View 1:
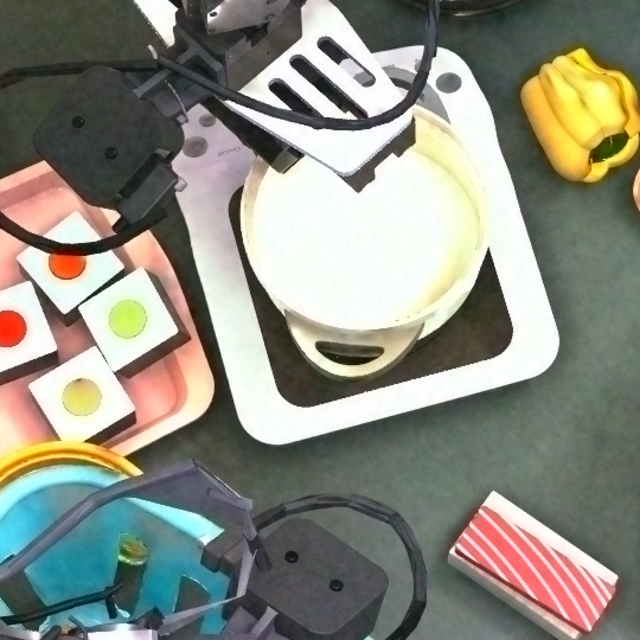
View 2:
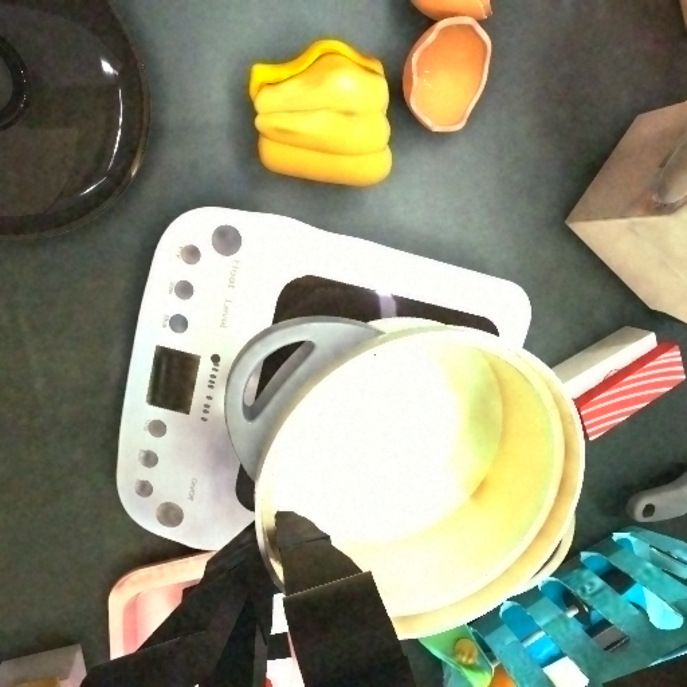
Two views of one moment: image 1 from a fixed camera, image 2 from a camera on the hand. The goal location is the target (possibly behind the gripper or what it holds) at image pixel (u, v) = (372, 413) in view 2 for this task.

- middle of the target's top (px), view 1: (369, 268)
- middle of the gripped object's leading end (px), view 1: (370, 255)
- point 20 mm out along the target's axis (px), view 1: (370, 254)
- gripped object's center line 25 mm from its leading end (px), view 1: (368, 235)
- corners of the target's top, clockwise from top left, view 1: (169, 171), (484, 89), (572, 367), (248, 454)
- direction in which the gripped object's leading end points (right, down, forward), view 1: [0.02, 0.37, 0.93]
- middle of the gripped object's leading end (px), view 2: (382, 425)
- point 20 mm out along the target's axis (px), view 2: (387, 431)
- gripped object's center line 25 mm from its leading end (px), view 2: (400, 453)
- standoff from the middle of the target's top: 15.6 mm
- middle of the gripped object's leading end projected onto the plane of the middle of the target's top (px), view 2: (371, 412)
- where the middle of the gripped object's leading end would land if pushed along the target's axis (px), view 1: (370, 265)
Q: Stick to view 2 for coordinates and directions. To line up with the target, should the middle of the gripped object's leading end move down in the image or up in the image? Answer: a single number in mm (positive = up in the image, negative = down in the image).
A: -0.9
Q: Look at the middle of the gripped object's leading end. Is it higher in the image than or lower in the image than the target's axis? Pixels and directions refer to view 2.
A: higher
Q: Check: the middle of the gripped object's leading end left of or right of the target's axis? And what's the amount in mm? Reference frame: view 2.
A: 0.9 mm left
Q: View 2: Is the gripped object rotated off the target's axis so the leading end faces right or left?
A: right
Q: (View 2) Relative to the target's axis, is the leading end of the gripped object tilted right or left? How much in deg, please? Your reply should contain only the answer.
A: 4° right
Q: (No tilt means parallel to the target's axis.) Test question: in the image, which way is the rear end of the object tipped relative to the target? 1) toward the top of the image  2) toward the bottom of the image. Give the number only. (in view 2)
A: 2
